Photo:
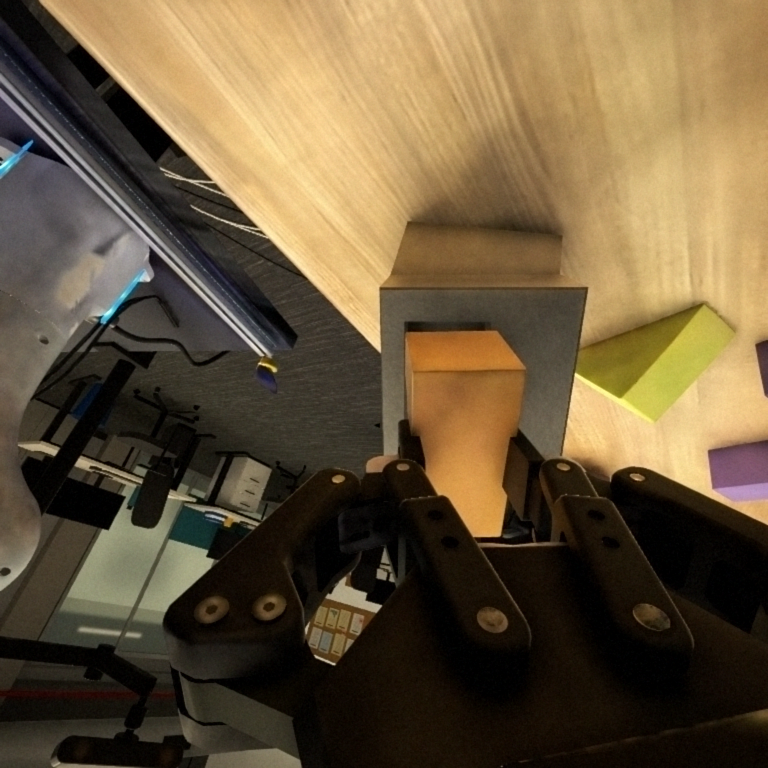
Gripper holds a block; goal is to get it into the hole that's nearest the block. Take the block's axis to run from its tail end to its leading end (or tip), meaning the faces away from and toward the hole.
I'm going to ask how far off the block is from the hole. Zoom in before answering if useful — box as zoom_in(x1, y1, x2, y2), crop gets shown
zoom_in(300, 270, 610, 580)
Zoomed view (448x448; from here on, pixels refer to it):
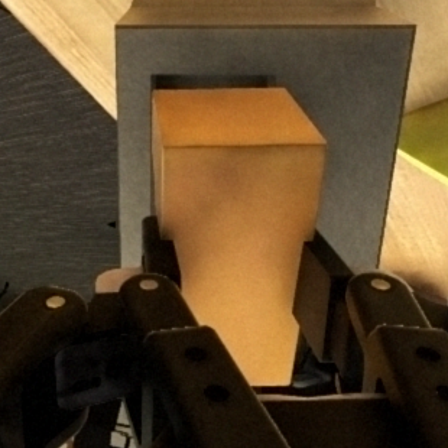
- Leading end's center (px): (210, 202)
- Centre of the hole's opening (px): (208, 187)
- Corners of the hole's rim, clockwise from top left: (149, 73), (276, 74), (260, 288), (150, 283)
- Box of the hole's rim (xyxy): [149, 73, 276, 288]
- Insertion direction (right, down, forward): [0.12, -0.36, 0.92]
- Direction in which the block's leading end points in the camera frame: [-0.02, -0.45, 0.89]
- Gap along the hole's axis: 18 mm
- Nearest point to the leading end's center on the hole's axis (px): (208, 209)
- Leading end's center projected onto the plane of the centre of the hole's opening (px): (209, 180)
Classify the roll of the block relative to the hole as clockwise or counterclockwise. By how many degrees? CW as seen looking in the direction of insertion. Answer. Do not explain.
1° clockwise
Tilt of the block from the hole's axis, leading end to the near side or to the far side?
Near side
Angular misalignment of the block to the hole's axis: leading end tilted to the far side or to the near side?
Near side
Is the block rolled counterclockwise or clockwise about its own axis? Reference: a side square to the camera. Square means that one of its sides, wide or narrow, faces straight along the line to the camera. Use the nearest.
Clockwise
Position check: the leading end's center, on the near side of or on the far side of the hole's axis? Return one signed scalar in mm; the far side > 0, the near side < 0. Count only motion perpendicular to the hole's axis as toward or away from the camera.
-2
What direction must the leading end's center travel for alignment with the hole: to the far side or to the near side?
Far side
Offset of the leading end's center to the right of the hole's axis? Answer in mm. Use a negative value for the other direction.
1
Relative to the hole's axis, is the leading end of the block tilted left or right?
Left
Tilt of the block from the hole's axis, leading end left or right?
Left
